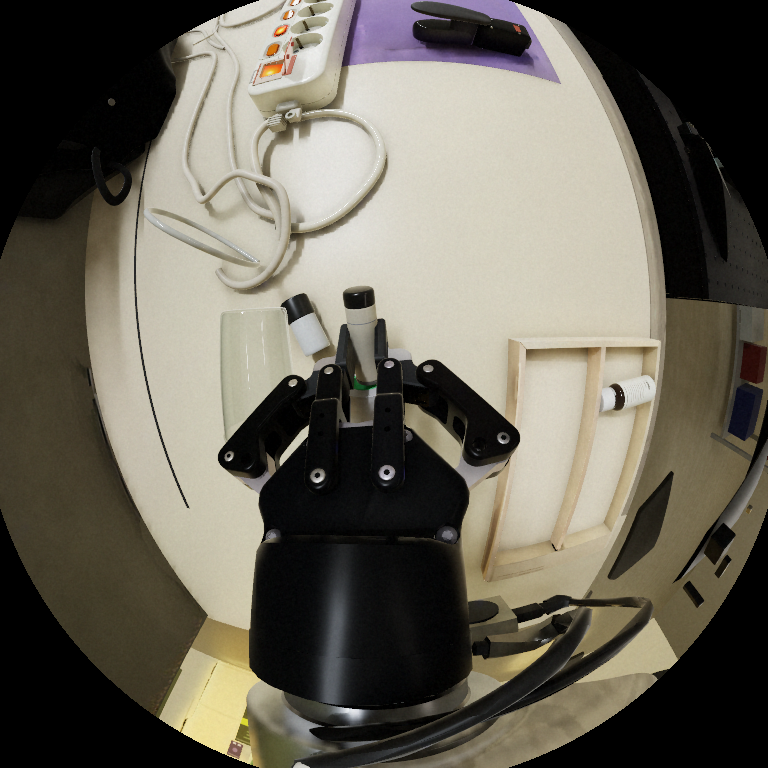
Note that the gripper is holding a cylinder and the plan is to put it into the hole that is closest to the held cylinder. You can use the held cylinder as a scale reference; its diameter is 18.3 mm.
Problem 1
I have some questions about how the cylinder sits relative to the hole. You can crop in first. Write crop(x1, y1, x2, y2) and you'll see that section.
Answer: crop(290, 290, 440, 440)
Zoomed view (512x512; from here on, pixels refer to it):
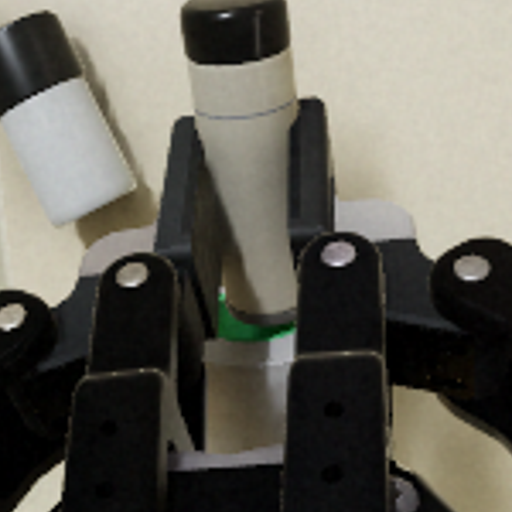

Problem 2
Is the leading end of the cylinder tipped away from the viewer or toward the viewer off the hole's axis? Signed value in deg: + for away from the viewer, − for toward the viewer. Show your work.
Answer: If it were straight, the cylinder would be seen about 60° from end-on
It's seen about 57° from end-on
Its back end leans 60 - 57 = 3° toward the viewer, so its leading end points away from the viewer
Answer: +3

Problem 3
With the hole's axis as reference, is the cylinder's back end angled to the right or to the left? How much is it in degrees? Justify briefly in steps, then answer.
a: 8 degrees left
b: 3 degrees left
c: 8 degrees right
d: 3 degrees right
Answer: Leading end at [272, 300]
50 mm back along its center line: [239, 54]
If it were straight, that would be at [223, 53]
The difference has a component of 15.5 px to the right
At about 5.88 px/mm, that's 15.5 / 5.88 = 2.6 mm
Its back end leans asin(2.6 / 50) = 3° that way, so its leading end points to the left
Answer: d

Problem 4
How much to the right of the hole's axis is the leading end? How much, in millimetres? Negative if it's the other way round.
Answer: +1.9

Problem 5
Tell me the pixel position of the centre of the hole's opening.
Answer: [264, 308]

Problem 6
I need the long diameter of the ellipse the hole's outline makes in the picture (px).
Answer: 107

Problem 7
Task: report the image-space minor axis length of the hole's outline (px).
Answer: 55

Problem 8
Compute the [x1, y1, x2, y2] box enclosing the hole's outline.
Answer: [211, 280, 317, 338]

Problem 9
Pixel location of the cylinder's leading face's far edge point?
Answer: [267, 276]

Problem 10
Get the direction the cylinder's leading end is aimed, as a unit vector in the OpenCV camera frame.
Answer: [0.09, 0.82, 0.56]

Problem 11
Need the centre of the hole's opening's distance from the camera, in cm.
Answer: 19.1 cm

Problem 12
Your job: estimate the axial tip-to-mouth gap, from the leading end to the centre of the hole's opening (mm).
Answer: 4.3

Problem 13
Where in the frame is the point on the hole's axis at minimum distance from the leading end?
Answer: [260, 290]

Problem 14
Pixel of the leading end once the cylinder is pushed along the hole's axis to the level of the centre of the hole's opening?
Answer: [276, 319]
